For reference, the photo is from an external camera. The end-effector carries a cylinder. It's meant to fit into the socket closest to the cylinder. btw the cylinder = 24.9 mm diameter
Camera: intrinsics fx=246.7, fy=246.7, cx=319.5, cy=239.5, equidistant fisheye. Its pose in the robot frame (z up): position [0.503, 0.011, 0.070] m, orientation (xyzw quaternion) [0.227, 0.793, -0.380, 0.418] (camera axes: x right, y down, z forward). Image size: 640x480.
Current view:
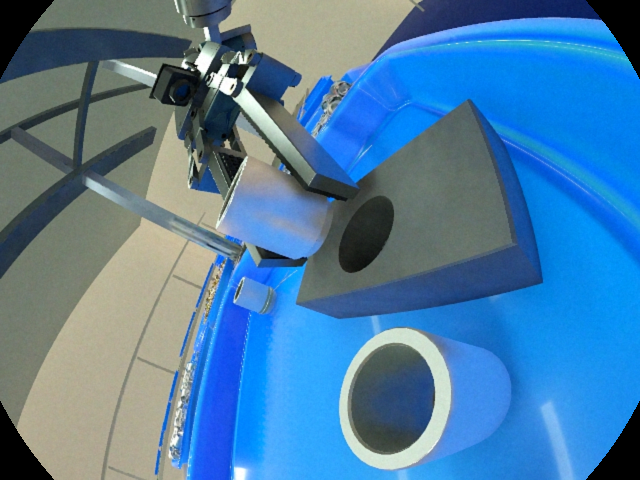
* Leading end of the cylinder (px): [315, 228]
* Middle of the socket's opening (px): [363, 232]
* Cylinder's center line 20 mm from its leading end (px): [262, 205]
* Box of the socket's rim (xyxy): [338, 195, 393, 272]
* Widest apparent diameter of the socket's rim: 85 px
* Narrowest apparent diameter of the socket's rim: 42 px
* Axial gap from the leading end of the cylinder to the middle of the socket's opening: 12 mm
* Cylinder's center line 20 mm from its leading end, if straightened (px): [263, 201]
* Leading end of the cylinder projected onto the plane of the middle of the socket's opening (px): [342, 242]
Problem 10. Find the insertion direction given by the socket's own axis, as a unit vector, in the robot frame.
[0.00, 0.00, -1.00]
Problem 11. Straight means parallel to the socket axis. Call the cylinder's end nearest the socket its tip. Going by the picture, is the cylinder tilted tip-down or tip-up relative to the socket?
tip-up
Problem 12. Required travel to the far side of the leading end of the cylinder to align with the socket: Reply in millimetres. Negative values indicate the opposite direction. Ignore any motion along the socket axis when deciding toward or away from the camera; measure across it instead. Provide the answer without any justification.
-11
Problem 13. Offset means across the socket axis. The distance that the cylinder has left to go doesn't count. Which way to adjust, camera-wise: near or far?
Near.
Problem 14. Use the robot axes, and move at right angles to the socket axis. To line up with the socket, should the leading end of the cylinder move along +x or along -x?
-x
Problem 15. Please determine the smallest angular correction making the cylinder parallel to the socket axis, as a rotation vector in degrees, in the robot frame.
[7, 0, 0]
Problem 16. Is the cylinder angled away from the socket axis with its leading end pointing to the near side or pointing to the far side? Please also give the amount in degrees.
6° to the far side
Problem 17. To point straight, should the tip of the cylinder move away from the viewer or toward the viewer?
toward
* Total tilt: 7°
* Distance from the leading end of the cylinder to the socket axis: 12 mm
